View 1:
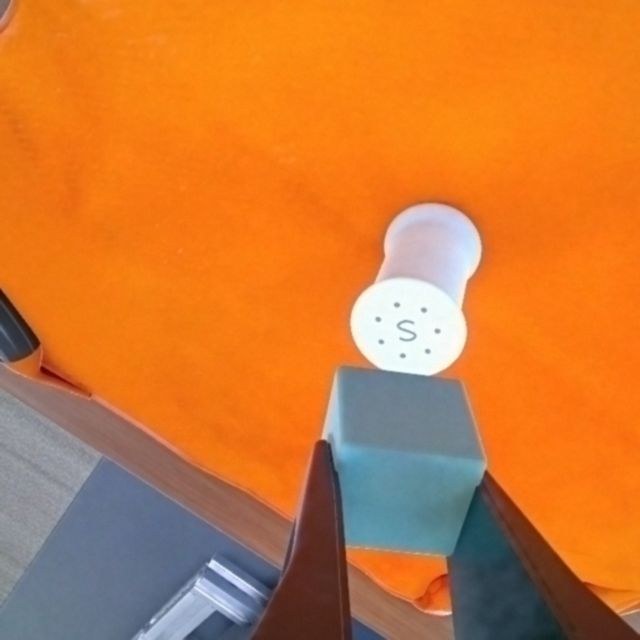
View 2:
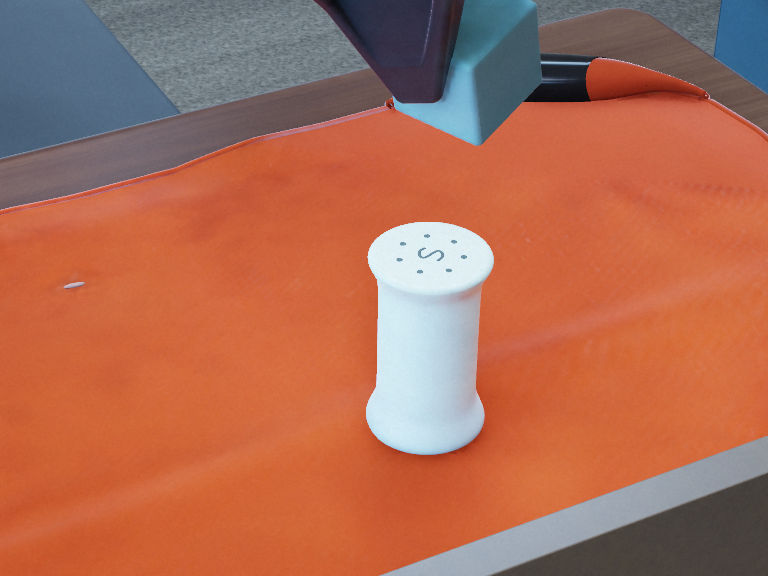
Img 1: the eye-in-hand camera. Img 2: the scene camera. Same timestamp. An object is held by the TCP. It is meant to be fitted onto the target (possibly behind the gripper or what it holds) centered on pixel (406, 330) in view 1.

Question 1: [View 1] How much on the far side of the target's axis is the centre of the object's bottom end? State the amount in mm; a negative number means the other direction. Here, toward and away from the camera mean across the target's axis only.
-10
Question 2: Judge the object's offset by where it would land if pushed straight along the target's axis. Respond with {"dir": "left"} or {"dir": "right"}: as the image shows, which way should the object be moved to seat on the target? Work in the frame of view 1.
{"dir": "left"}
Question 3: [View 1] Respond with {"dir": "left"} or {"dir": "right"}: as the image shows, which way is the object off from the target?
{"dir": "right"}
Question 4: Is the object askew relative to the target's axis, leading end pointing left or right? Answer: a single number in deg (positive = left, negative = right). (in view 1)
15
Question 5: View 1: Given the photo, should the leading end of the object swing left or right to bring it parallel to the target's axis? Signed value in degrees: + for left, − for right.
-15
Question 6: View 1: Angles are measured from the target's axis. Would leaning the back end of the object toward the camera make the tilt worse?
Yes
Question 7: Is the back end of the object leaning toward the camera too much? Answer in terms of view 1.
Yes
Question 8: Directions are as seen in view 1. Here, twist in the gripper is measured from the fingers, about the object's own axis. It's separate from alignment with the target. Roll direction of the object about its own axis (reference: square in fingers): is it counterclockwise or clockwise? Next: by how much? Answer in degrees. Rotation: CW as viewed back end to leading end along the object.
2 degrees clockwise
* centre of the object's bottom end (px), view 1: [388, 417]
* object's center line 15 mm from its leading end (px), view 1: [396, 473]
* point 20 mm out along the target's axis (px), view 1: [392, 376]
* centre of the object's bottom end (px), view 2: [468, 96]
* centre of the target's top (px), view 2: [430, 254]
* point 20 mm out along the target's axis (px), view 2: [433, 180]
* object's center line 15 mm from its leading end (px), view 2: [462, 44]
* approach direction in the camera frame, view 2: [-0.01, 0.82, 0.58]
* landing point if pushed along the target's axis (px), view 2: [460, 272]
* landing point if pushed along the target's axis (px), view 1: [421, 300]
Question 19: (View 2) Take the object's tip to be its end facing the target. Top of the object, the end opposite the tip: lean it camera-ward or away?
Away
